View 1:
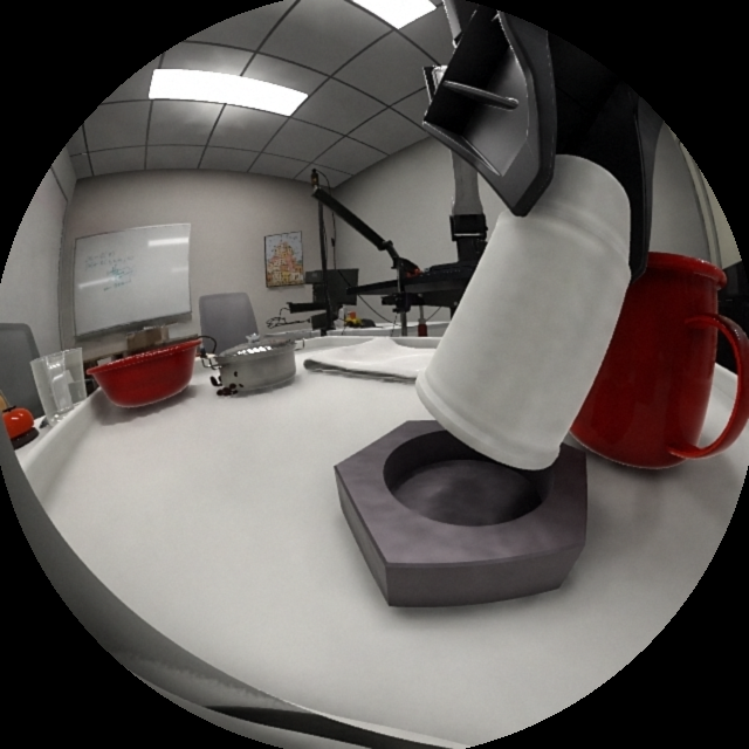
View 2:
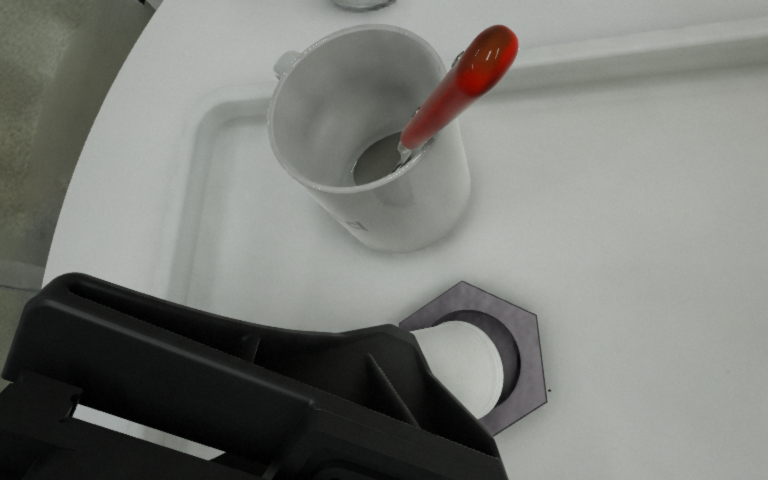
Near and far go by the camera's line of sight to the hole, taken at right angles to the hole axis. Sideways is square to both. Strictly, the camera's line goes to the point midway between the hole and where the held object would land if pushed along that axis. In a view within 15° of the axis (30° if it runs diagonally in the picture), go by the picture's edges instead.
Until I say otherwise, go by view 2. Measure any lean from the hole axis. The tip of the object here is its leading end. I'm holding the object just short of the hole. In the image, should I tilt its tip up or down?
Down
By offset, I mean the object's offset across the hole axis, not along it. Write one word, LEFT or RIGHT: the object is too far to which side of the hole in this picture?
LEFT
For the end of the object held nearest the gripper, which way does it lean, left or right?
left
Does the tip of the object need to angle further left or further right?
Further left
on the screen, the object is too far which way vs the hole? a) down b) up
a
